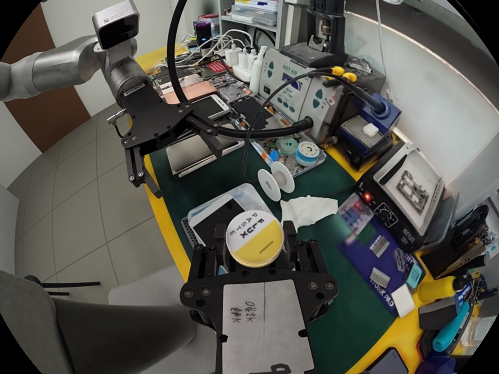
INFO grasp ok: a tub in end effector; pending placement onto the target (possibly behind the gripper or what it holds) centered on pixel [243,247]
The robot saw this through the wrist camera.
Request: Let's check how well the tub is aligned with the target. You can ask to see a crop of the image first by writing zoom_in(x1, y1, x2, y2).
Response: zoom_in(160, 170, 360, 370)
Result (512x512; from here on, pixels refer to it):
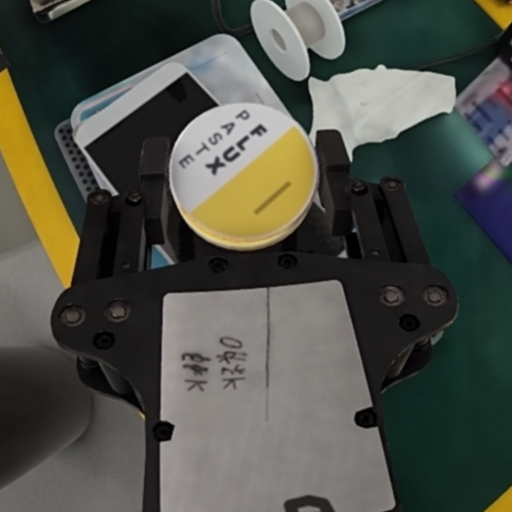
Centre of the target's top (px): (214, 198)
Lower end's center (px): (243, 183)
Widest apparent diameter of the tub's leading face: 139 px
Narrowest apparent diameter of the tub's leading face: 129 px
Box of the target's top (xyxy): [67, 53, 376, 365]
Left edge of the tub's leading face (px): (173, 182)
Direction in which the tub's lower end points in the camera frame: [0.01, 0.56, 0.83]
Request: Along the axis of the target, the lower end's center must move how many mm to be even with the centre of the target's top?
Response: Hard to tell from nearly end-on: roughly 30 to 53 mm. A side view would help.
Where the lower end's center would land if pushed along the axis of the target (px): (240, 211)
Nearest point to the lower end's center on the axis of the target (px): (210, 167)
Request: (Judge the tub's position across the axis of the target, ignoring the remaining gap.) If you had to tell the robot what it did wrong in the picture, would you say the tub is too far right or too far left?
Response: I'd say it's too far right.
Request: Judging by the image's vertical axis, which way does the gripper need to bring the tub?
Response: Up
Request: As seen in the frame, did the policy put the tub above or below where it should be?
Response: Below
